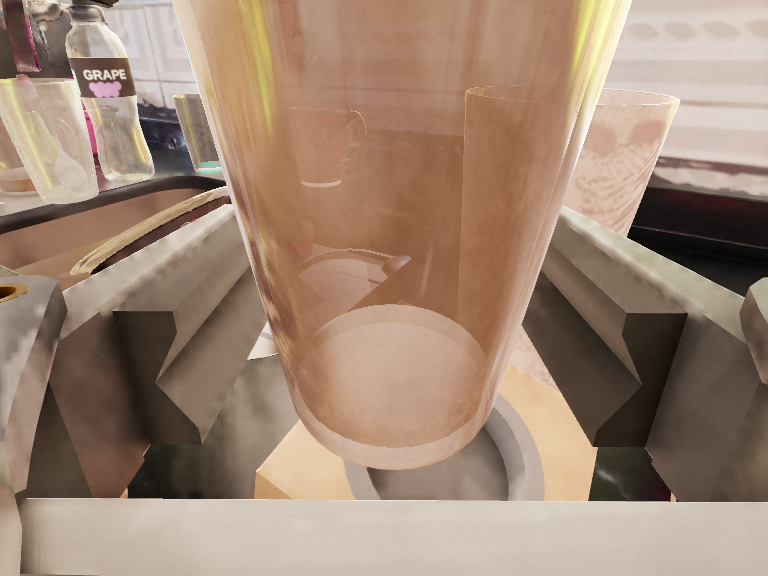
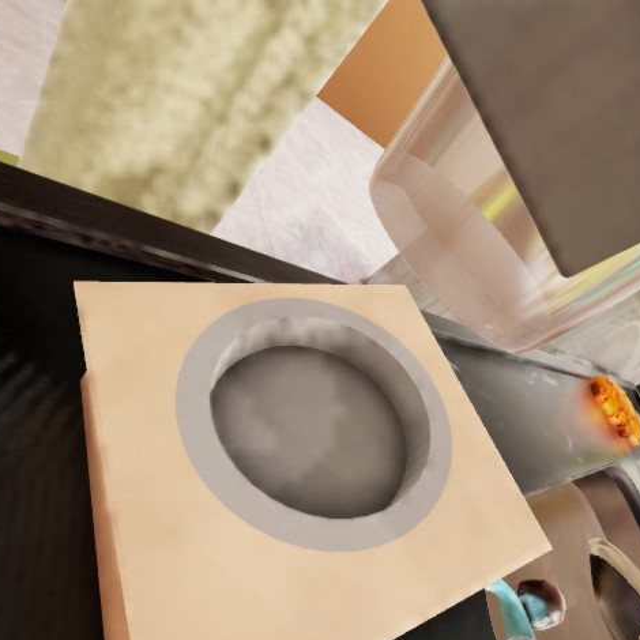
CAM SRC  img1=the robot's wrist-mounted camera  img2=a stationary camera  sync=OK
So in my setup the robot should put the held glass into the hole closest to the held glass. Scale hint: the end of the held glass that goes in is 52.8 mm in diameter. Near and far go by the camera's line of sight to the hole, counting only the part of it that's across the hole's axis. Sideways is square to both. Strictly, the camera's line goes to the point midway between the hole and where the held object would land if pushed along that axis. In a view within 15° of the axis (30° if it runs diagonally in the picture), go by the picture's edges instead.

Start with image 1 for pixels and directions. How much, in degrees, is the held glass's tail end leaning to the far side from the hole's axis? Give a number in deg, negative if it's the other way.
1
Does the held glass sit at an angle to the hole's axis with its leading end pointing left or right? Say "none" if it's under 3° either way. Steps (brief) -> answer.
Leading end at (392, 382)
50 mm back along its center line: (395, 206)
If it were straight, that would be at (459, 234)
The difference has a component of 71.3 px left
At about 5.21 px/mm, that's 71.3 / 5.21 = 13.7 mm
Its tail end leans asin(13.7 / 50) = 16° that way, so its leading end points right
=> Right
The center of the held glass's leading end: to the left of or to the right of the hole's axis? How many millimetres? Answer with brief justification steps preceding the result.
Leading end at (392, 382), hole at (445, 449)
Gap along the axis ≈ 33.7 mm
Pushed straight in, it lands at (366, 439)
Its miss has a component of 73.2 px left
Scale that way ≈ 3.22 px/mm
Offset = 73.2 / 3.22 = 22.7 mm
=> 22.7 mm left
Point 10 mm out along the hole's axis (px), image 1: (456, 436)
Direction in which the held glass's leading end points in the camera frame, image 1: [0.00, 0.81, 0.59]
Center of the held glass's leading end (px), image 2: (454, 263)
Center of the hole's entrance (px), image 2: (331, 404)
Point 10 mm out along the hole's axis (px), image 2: (346, 381)
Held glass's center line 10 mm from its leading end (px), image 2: (490, 229)
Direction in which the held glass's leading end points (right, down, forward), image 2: [-0.63, 0.53, 0.57]
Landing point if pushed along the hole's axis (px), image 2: (387, 353)
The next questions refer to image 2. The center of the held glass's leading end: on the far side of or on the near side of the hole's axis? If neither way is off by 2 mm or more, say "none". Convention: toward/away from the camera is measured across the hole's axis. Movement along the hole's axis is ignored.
Far side
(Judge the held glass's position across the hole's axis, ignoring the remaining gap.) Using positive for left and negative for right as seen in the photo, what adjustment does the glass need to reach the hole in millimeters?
+4.2 mm
